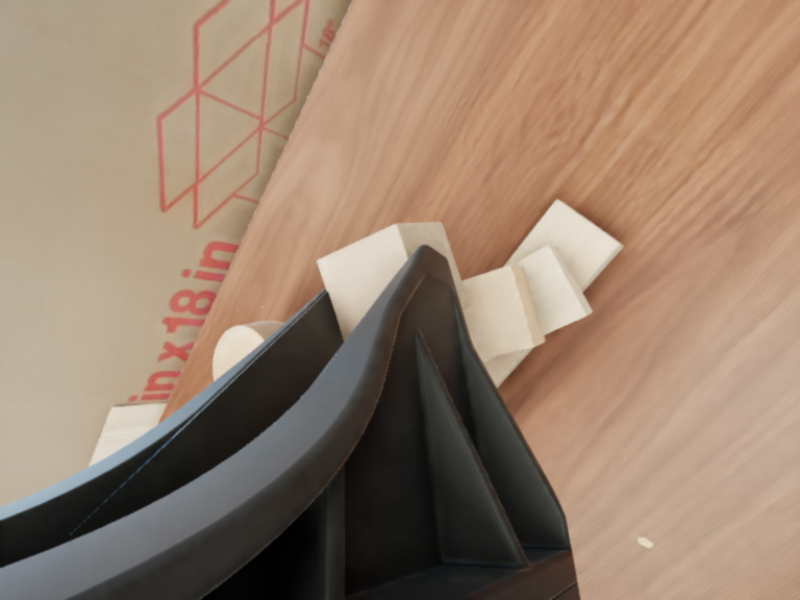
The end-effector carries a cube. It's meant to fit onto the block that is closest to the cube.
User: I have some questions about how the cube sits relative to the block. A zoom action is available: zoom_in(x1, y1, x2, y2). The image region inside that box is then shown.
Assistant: zoom_in(280, 70, 590, 380)
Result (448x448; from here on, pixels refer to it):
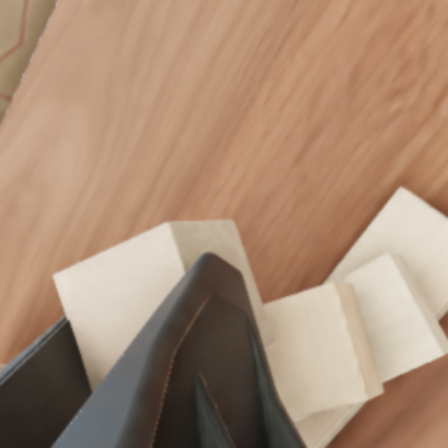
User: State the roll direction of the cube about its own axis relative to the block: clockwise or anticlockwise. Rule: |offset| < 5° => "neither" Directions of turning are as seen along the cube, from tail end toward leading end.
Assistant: neither
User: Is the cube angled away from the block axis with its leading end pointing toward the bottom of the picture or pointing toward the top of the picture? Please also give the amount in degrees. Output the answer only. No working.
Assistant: 7.5° up
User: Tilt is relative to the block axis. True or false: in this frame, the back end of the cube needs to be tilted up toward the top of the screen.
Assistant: True
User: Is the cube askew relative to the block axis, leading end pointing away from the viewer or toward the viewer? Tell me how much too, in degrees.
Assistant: 1.0° away
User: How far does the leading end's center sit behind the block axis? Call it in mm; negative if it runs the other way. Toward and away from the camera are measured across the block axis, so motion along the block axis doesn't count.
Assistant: 14.1
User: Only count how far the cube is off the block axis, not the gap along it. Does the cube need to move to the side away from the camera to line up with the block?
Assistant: No
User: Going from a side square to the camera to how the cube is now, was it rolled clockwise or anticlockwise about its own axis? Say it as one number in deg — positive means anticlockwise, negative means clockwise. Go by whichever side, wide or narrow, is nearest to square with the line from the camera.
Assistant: 3.9
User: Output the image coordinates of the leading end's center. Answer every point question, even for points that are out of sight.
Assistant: (199, 301)
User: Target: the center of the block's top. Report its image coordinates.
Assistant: (295, 355)
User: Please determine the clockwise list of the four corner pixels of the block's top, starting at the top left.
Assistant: (229, 314), (333, 280), (369, 401), (259, 425)
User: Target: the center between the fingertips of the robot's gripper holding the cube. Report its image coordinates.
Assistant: (152, 288)
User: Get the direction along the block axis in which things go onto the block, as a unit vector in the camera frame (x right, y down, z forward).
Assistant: [0.54, -0.04, 0.84]
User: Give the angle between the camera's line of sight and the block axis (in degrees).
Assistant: 22.1
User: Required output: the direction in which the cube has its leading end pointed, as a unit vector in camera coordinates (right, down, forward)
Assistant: [0.50, -0.17, 0.85]
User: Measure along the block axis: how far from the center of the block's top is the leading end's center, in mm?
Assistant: 19.8 mm
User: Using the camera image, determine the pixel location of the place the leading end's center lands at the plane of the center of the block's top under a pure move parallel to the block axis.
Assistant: (237, 301)
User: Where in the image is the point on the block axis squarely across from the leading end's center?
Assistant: (261, 362)
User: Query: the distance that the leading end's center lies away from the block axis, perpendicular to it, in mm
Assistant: 20.4
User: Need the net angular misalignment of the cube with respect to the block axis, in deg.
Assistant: 7.6
